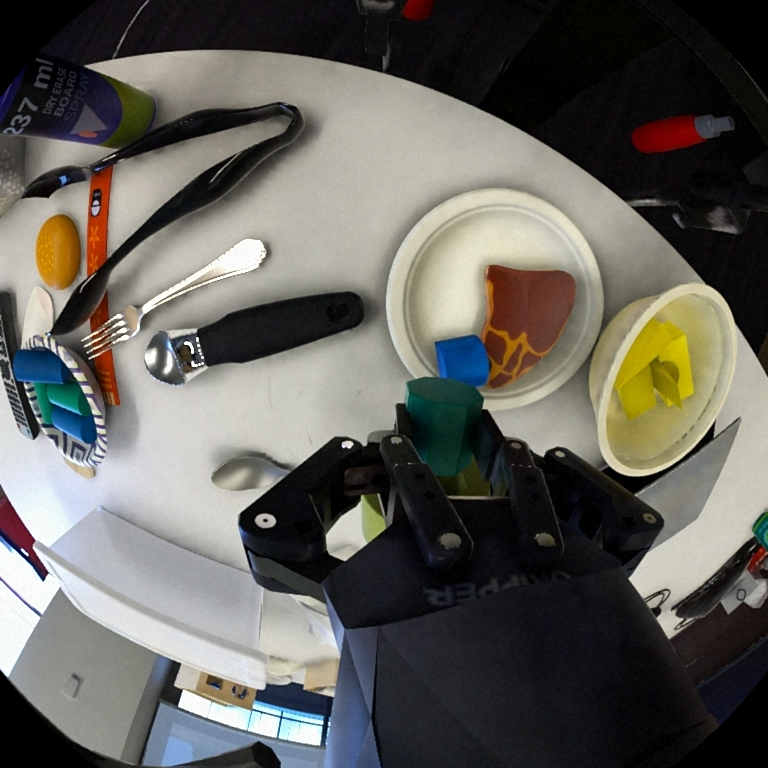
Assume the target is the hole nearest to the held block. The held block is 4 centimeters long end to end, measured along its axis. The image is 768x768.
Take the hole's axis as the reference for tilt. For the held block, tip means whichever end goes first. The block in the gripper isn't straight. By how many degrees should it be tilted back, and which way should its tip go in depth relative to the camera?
4.9°, tip away from the camera
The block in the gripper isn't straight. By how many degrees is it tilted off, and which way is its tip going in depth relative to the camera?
4.9°, tip toward the camera
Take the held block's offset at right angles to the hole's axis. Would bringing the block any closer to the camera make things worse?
Yes
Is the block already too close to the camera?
Yes
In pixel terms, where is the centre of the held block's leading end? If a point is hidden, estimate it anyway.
[434, 456]
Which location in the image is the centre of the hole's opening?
[430, 479]
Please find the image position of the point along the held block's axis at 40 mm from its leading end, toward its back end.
[445, 388]
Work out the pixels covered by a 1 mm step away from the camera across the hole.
1.1
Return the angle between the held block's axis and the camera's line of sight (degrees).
58.1°
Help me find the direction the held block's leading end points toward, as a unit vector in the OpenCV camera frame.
[-0.07, 0.93, 0.35]
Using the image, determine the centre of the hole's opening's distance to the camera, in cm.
19.6 cm
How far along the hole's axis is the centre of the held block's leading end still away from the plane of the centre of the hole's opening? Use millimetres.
18.3 mm
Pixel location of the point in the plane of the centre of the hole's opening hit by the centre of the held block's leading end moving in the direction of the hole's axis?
[430, 481]
